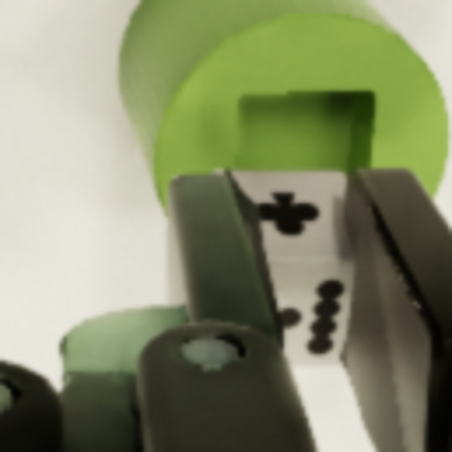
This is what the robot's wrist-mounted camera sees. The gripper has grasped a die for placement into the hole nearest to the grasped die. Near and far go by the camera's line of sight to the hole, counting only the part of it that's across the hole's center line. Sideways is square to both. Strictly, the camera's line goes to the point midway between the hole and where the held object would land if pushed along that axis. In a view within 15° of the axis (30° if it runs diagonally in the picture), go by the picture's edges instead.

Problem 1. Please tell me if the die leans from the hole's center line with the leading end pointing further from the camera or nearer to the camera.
nearer
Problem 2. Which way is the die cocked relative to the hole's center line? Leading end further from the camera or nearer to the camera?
nearer
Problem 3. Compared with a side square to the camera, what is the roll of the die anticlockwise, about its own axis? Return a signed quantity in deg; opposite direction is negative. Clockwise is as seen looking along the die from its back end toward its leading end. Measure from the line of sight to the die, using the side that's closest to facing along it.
-15.3
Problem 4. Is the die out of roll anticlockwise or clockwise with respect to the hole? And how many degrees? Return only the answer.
clockwise, 0.6°
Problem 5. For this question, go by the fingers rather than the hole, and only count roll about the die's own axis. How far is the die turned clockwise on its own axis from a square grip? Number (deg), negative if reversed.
0.5
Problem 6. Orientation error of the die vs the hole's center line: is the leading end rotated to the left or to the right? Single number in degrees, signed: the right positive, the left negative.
10.7
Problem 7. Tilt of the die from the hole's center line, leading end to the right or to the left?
right
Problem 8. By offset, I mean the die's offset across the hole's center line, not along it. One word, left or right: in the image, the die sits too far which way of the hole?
left
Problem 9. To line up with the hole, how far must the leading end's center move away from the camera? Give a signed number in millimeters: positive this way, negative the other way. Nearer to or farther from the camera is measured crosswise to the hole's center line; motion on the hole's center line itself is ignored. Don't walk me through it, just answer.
4.4
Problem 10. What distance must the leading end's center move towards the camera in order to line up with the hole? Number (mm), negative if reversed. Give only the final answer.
-4.4
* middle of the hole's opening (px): (304, 157)
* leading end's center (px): (268, 220)
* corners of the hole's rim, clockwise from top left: (239, 94), (377, 89), (366, 217), (233, 223)
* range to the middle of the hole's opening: 20.0 cm
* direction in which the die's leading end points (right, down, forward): [-0.02, -0.62, 0.79]
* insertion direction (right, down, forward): [-0.09, -0.39, 0.92]
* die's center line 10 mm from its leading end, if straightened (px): (289, 261)
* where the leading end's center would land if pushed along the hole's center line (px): (236, 159)
